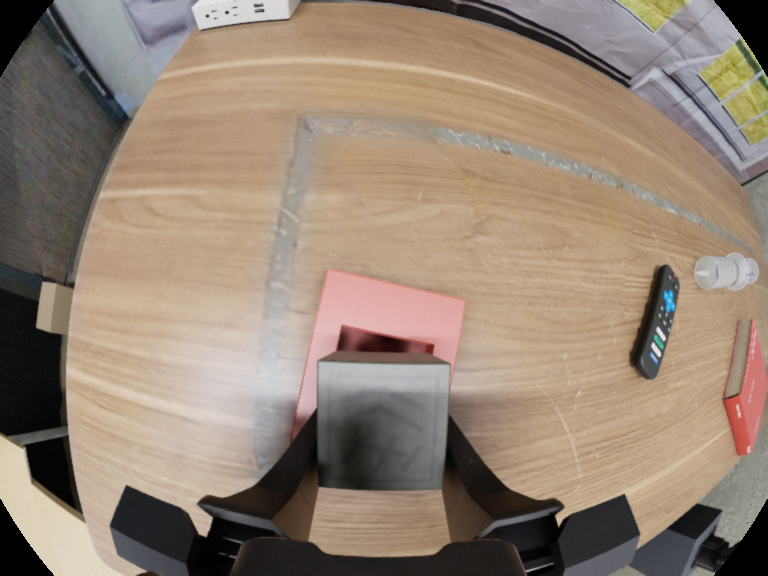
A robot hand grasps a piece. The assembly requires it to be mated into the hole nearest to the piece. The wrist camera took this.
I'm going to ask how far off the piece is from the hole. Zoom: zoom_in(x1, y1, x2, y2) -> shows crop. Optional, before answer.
zoom_in(230, 250, 480, 500)
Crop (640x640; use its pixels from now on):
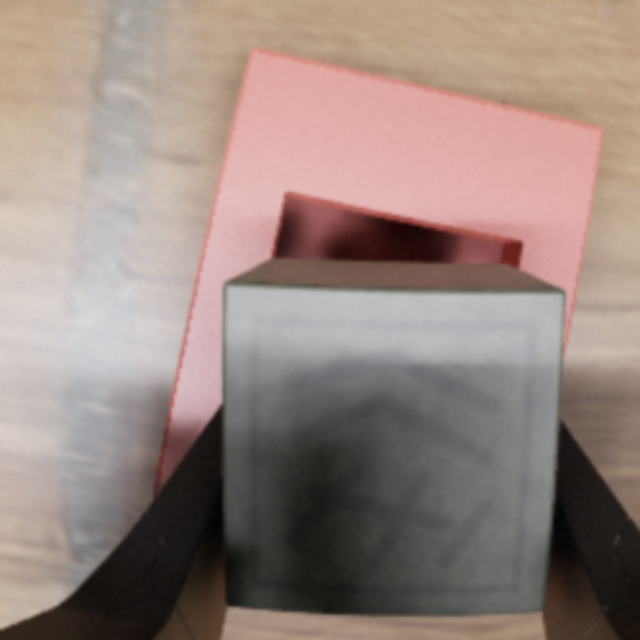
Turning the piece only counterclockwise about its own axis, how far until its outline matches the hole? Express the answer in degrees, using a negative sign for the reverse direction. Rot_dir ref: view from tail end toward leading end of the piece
-10
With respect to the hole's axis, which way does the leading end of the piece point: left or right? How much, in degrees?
Right, 6°
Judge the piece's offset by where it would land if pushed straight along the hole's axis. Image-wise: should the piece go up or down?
Up
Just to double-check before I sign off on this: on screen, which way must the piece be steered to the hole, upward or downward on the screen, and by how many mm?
Upward, 8.3 mm
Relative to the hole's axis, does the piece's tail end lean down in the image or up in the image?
Down
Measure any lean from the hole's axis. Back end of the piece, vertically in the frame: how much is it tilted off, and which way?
4°, down
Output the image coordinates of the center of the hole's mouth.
(380, 345)
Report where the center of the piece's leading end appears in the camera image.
(387, 387)
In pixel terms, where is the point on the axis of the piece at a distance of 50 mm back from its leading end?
(390, 461)
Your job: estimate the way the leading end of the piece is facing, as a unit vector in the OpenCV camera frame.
[-0.02, 0.14, 0.99]
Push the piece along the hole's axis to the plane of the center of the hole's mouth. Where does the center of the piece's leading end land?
(383, 381)
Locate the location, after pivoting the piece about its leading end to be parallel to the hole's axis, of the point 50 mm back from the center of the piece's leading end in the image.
(422, 438)
